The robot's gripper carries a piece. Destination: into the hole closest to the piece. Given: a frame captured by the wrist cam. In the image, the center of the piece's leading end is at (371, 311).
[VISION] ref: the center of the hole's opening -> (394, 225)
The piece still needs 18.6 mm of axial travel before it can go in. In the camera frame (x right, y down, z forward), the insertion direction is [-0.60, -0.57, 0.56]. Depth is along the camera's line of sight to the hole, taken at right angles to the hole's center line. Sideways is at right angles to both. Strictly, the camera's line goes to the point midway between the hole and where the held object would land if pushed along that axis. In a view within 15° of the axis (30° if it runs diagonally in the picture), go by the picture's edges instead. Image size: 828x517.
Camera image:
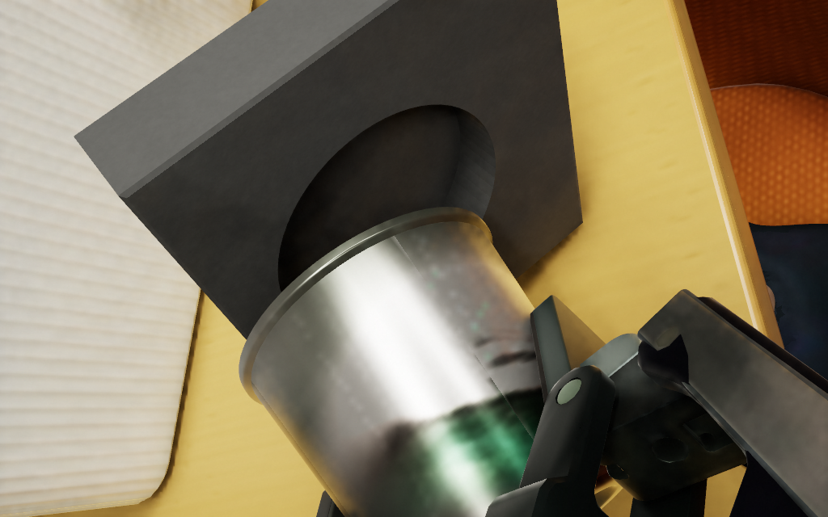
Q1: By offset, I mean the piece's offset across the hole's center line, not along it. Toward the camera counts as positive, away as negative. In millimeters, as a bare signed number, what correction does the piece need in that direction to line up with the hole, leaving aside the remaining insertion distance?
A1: -7.4
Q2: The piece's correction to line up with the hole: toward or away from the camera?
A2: Away
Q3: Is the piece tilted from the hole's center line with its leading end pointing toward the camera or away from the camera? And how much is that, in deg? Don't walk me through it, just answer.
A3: Toward, 8°
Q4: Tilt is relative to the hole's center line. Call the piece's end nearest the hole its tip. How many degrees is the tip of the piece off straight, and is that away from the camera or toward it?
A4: 8°, toward the camera
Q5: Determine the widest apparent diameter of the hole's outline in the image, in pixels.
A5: 268 px
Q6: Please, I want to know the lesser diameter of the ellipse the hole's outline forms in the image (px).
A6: 162 px
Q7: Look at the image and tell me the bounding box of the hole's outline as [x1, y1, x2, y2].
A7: [278, 105, 495, 329]
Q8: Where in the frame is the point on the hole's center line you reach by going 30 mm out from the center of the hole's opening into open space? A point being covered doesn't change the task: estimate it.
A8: (469, 294)
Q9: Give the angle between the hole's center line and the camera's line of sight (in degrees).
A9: 53°
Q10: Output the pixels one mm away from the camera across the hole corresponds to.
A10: 2.3
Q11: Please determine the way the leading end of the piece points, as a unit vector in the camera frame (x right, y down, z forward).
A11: [-0.54, -0.71, 0.44]
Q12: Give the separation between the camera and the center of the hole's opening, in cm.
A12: 20.6 cm
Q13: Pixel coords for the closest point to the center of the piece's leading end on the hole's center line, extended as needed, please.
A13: (439, 266)
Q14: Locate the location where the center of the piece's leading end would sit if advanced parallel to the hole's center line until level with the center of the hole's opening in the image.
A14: (328, 266)
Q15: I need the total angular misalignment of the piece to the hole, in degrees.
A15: 11°
